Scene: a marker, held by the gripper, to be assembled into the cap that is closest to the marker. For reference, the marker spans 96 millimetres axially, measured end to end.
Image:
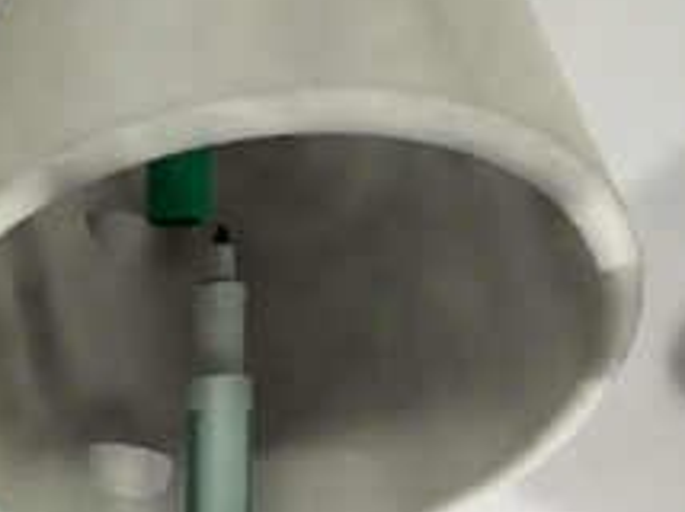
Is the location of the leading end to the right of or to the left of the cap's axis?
right

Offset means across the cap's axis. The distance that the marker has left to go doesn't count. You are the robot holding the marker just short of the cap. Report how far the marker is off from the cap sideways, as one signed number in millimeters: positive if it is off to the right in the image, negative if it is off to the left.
+6.6 mm

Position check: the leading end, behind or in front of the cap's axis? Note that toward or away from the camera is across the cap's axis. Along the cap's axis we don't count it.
in front

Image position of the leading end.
[221, 225]

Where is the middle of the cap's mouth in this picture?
[177, 222]

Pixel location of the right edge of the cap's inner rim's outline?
[201, 221]

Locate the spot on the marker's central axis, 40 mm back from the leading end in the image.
[217, 504]

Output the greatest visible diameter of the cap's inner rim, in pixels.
47 px

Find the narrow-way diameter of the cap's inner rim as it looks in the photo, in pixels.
11 px

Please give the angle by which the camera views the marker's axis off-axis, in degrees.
78.1 degrees

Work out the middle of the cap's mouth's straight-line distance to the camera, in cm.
18.0 cm

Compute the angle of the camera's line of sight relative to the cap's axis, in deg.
77.8 degrees

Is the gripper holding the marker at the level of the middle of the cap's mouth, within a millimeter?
no

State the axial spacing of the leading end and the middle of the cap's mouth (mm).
2.6 mm
